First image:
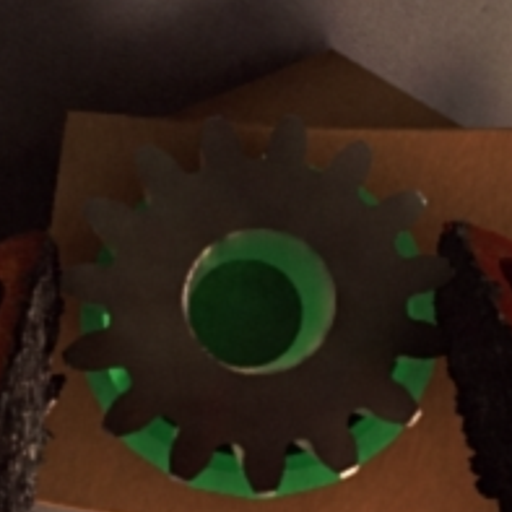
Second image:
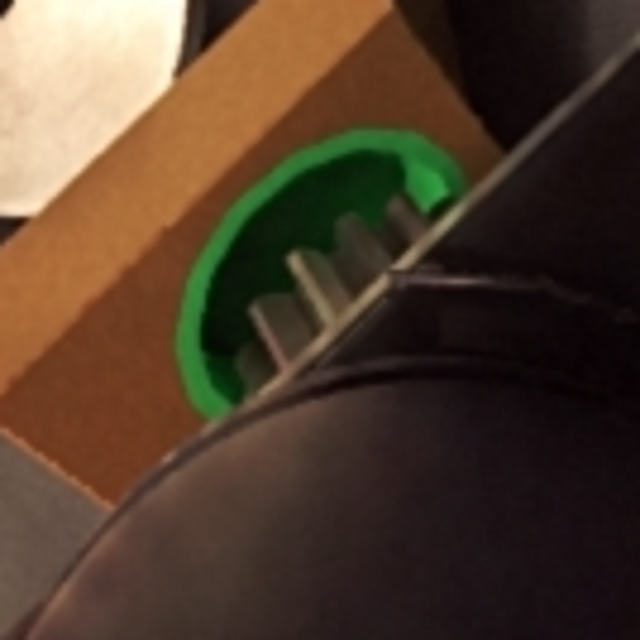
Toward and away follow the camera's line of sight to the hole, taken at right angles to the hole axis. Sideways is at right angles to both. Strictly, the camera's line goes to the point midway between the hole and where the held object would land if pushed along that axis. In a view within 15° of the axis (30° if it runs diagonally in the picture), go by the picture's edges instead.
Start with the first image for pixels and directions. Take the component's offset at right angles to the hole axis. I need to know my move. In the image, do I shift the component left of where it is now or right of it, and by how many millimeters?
Right of it, 1.1 mm
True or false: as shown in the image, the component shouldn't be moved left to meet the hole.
True
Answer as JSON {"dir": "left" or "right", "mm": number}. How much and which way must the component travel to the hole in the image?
{"dir": "right", "mm": 1.1}
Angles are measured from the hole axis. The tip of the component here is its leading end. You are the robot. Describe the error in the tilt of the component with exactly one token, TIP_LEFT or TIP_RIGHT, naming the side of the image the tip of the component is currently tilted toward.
TIP_LEFT
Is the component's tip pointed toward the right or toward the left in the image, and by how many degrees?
Toward the left, 7.7°
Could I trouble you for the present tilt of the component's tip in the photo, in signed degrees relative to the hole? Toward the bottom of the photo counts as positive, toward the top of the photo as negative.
+1.9°
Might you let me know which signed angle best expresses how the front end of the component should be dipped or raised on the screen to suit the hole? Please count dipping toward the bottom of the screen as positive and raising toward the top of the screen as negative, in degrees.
-1.9°
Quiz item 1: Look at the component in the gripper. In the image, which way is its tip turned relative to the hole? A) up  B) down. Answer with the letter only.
B
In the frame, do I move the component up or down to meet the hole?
down
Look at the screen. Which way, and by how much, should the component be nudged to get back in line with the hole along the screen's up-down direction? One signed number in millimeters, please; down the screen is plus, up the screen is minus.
+2.0 mm
